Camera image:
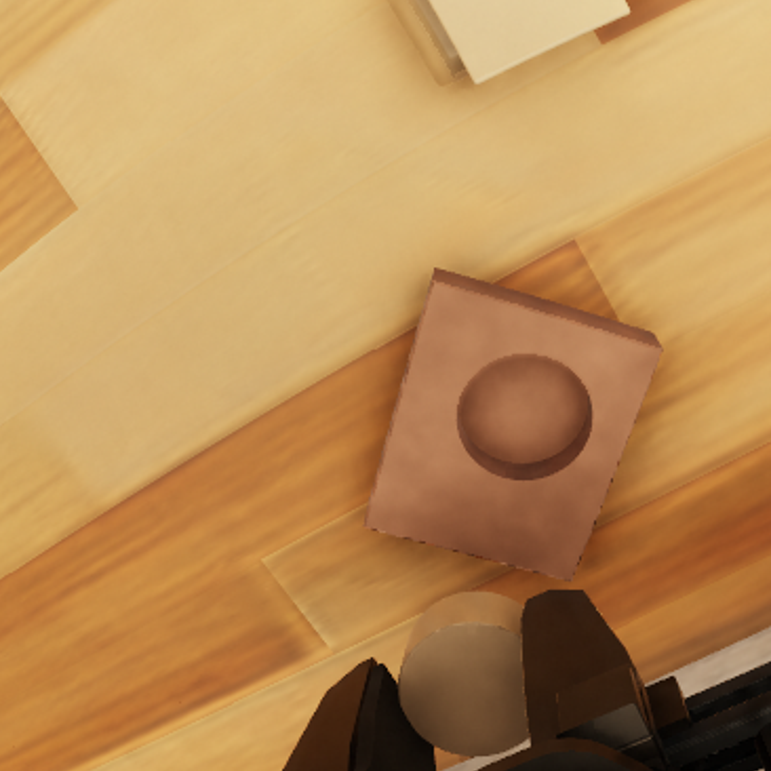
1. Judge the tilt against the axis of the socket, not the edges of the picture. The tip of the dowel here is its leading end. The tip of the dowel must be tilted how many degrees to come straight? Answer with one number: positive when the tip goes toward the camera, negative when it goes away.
+10°
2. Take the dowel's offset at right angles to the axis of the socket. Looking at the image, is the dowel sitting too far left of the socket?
Yes
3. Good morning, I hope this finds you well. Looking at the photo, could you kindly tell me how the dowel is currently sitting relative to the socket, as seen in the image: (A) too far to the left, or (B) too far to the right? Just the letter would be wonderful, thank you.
A
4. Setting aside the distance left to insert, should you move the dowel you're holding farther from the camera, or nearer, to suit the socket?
Nearer
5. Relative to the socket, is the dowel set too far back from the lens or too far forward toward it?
Too far back from the lens, 33.5 mm.
